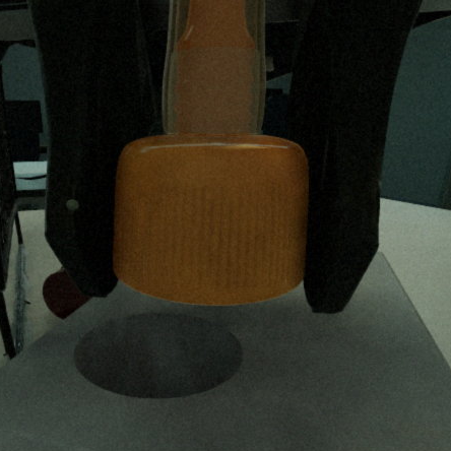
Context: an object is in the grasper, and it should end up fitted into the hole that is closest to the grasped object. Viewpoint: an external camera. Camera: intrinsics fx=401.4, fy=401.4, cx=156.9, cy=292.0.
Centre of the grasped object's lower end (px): x=206, y=267
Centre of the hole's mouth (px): x=158, y=347
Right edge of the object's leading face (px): x=299, y=269
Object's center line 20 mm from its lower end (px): x=211, y=147
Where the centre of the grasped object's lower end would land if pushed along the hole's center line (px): x=202, y=354
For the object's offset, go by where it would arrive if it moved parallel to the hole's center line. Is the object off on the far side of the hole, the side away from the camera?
No
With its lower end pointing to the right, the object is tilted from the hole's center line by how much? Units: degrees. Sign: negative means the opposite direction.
-1
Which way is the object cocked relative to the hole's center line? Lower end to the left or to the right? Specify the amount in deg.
1 degree left
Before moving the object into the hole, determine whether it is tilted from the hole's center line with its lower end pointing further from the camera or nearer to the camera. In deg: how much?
1 degree further
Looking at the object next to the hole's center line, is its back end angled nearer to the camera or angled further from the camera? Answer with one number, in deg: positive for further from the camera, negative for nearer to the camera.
-1
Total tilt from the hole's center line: 2 degrees
